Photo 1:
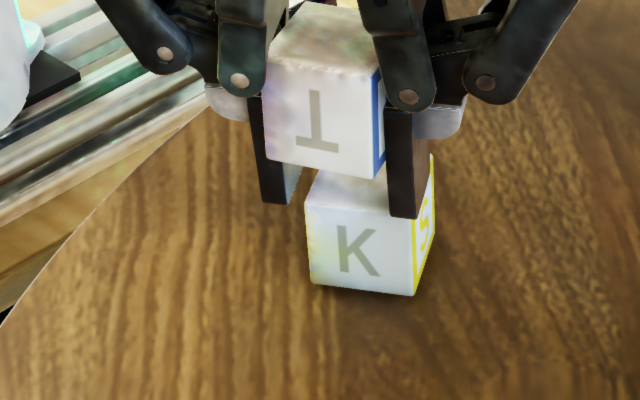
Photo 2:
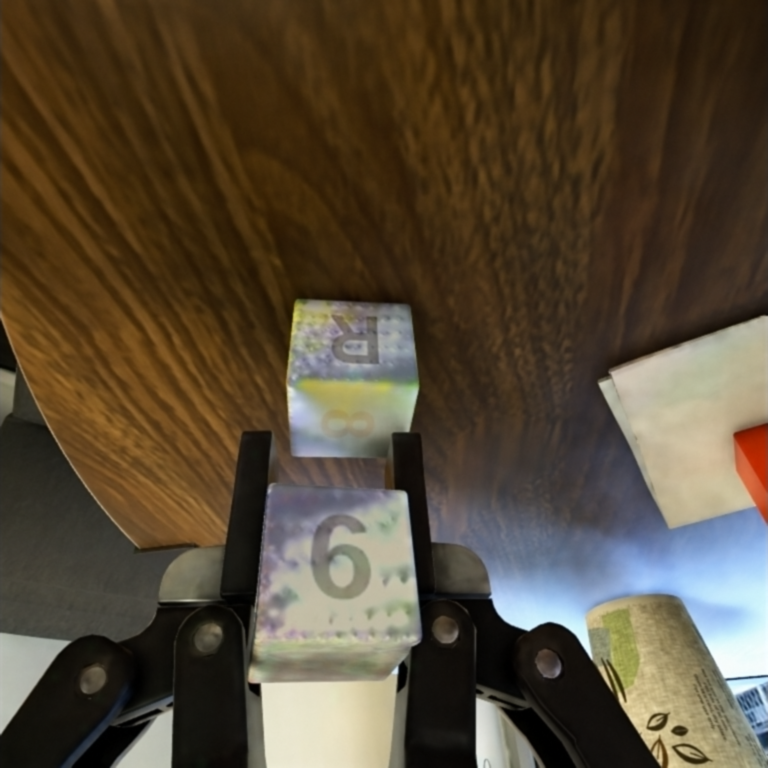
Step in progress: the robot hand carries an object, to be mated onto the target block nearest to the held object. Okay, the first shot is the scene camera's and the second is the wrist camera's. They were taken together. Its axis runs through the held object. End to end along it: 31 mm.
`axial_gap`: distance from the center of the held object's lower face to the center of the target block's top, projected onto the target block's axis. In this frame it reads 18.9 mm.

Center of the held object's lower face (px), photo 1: x=340, y=139
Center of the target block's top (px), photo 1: x=369, y=176
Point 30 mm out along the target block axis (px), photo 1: x=365, y=82
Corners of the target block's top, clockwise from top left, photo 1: x=330, y=140, x=434, y=151, x=411, y=215, x=302, y=202
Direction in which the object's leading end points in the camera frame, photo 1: [0.04, 0.80, 0.60]
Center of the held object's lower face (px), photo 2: x=329, y=517
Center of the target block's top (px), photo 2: x=350, y=424
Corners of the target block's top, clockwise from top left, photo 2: x=285, y=382, x=420, y=385, x=404, y=459, x=290, y=458
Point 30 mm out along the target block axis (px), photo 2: x=351, y=543
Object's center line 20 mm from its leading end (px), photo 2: x=328, y=607
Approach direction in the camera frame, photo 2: [-0.05, -0.75, 0.66]
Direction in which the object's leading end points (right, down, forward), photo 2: [-0.06, -0.75, 0.66]
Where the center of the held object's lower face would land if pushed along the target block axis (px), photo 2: x=330, y=449
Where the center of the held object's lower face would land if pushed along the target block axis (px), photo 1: x=343, y=197
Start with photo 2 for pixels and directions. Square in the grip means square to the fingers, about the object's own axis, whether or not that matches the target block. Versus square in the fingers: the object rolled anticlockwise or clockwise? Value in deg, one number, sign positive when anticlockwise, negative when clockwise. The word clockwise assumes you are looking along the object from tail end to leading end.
-9
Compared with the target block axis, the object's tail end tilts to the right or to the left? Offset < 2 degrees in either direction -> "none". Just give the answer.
none
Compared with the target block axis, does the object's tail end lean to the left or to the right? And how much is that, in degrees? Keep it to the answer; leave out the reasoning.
Right, 1 degree
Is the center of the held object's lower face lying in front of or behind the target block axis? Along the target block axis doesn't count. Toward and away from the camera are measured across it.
Behind
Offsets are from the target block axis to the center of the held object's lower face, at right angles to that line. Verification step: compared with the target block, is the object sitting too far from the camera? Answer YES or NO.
YES
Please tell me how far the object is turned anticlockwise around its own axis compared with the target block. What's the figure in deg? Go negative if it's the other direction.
-8
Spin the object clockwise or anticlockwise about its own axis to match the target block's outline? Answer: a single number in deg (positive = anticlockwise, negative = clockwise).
+8
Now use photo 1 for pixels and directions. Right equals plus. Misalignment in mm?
-7.2 mm
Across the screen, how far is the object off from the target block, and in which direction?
7.2 mm to the left
